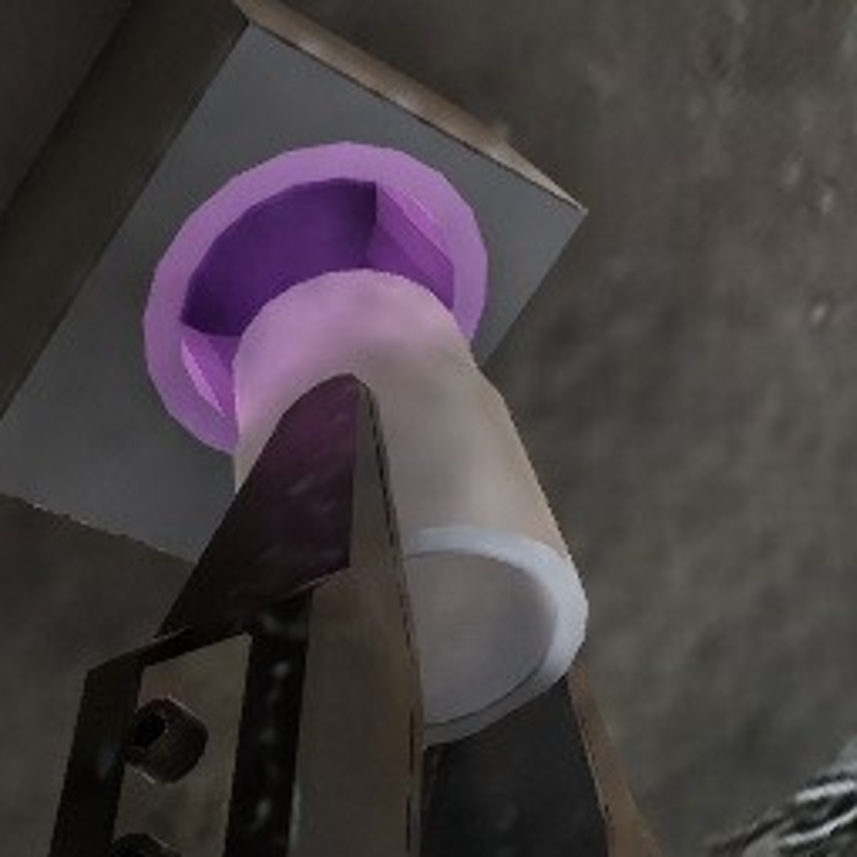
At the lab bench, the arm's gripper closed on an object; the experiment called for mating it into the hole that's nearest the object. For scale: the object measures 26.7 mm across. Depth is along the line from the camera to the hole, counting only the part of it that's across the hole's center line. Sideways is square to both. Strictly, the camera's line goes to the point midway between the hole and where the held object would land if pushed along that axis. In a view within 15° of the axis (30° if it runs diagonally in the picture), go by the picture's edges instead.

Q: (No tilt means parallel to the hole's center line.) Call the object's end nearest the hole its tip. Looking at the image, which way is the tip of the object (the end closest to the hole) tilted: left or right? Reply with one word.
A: right

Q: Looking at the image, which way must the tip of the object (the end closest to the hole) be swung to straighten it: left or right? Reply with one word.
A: left

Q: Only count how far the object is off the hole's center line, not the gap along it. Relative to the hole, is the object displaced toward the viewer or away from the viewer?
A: Away from the viewer

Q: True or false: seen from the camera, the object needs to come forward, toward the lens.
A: True

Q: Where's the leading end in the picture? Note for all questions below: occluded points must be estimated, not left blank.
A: (348, 367)

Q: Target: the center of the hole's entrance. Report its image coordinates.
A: (321, 312)

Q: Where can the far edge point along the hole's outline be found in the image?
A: (389, 403)

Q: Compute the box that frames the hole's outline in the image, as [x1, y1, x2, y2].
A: [180, 179, 454, 435]

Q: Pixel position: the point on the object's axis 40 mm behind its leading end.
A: (430, 644)

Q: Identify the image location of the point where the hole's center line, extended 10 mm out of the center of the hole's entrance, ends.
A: (355, 358)

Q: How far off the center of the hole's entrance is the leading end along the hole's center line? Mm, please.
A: 6.9 mm
